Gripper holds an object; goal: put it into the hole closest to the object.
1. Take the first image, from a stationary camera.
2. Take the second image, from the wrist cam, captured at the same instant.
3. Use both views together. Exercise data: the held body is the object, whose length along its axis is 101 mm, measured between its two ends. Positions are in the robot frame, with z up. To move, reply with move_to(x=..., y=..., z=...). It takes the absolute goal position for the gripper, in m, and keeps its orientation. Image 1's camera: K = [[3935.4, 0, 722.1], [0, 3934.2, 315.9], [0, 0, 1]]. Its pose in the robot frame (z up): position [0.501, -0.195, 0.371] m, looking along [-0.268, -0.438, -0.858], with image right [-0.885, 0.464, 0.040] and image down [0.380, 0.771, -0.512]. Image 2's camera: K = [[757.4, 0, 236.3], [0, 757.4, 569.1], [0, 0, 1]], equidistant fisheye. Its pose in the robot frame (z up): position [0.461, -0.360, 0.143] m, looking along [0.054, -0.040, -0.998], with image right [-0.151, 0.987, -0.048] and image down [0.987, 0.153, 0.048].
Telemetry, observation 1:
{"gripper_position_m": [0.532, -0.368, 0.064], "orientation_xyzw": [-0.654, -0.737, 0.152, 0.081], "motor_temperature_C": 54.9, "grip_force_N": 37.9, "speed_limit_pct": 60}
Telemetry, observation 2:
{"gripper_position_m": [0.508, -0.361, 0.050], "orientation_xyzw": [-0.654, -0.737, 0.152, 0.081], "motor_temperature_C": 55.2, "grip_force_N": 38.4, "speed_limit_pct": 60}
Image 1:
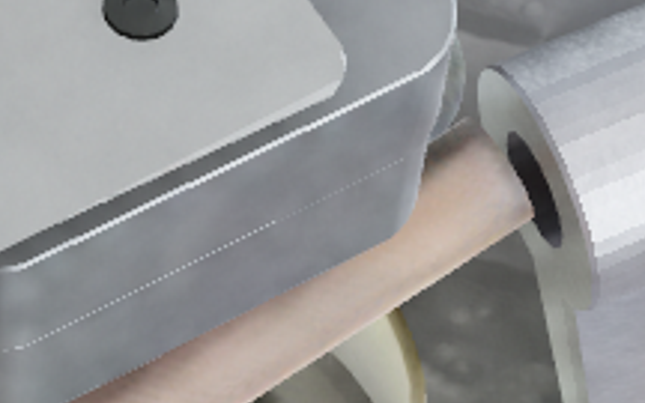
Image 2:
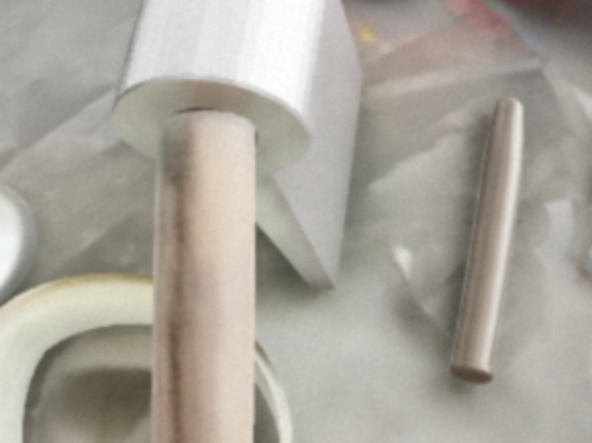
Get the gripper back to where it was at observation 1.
move_to(x=0.532, y=-0.368, z=0.064)
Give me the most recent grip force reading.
38.4 N
